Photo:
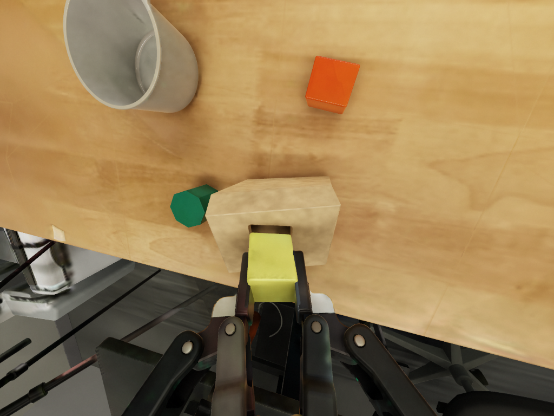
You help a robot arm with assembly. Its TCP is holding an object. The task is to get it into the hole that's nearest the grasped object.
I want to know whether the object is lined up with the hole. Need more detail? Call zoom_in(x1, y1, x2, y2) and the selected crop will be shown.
zoom_in(220, 190, 340, 310)
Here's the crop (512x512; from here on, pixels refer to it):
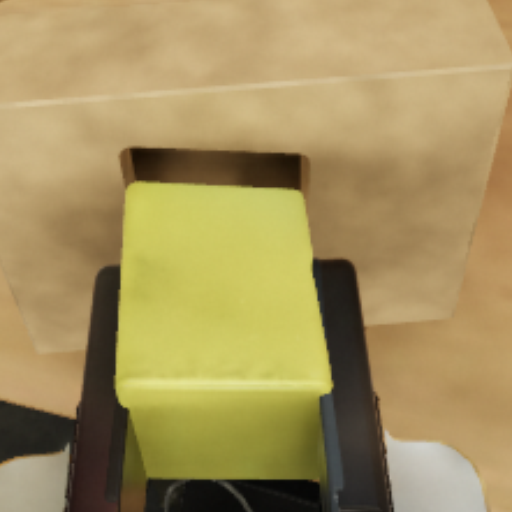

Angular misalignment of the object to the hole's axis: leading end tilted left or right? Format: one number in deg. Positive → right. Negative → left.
0.8

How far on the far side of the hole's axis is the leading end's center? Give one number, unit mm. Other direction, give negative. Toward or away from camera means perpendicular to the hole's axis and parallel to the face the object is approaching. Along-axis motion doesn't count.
-3.4

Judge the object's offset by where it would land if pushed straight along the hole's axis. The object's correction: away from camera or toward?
Away from the camera.

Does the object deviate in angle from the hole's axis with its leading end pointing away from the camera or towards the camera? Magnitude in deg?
0.8° away
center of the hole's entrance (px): (220, 210)
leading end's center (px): (220, 238)
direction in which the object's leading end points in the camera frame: [-0.06, -0.67, 0.74]
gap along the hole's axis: 8.6 mm
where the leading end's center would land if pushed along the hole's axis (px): (217, 199)
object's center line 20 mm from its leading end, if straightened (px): (227, 347)
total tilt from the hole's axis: 1.1°
